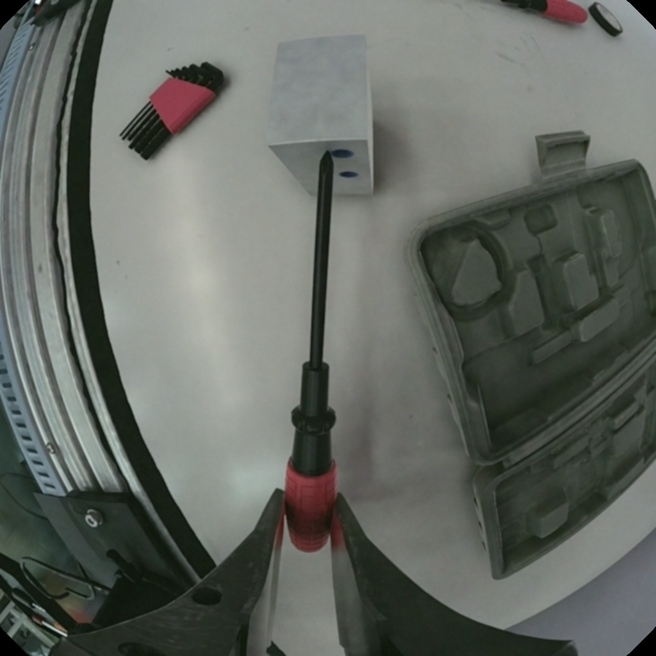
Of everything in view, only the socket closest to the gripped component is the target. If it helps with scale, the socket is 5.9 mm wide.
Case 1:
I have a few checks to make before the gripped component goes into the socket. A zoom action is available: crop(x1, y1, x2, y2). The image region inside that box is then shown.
crop(260, 110, 370, 220)
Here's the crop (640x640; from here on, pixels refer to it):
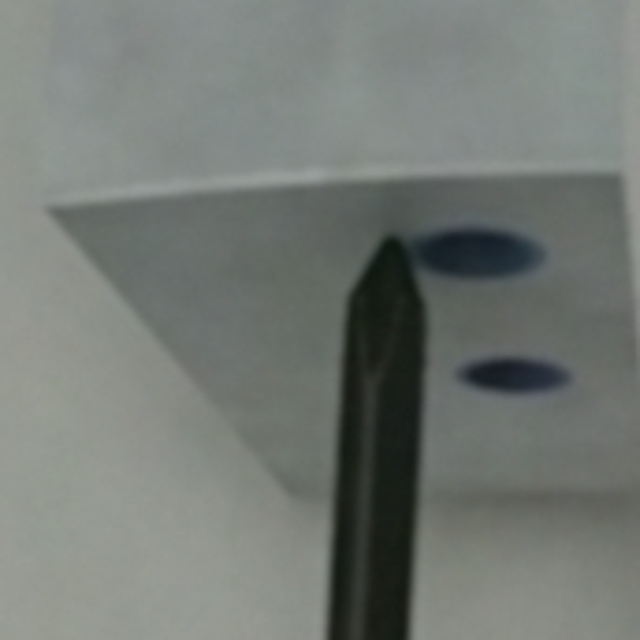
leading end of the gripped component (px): (392, 236)
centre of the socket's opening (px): (475, 254)
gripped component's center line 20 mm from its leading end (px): (369, 616)
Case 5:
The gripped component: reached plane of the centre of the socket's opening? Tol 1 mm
yes
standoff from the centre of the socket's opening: 0 mm
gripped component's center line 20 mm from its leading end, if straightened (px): (381, 608)
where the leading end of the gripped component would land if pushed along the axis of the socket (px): (392, 233)
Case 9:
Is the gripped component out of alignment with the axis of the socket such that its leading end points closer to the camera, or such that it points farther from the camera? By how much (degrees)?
closer, 8°
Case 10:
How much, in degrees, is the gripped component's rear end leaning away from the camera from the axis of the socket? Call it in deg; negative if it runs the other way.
8
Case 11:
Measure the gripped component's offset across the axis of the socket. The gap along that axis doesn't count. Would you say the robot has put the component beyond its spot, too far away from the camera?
No
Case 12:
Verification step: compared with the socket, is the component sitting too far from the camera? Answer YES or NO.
NO
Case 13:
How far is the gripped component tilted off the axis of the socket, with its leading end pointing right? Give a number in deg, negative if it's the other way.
2
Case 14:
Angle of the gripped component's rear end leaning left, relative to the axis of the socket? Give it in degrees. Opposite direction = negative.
2
